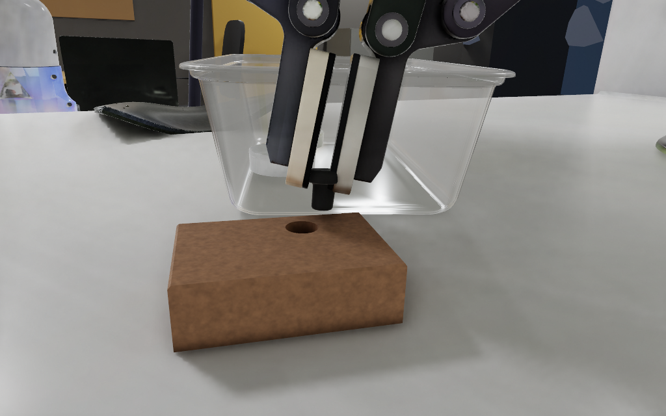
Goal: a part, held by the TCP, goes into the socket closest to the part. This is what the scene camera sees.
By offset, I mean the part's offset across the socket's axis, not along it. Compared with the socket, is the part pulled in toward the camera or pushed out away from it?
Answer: Pushed out
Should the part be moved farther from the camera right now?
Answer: No
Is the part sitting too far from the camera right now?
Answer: Yes
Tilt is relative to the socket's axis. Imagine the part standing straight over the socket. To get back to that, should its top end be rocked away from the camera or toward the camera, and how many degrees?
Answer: Toward the camera, 8 degrees.
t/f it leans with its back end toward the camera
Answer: false
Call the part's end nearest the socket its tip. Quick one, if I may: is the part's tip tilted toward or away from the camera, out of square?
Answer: Toward
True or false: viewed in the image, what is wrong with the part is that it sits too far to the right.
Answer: True
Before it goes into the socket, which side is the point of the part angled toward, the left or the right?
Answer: It's angled toward the left.
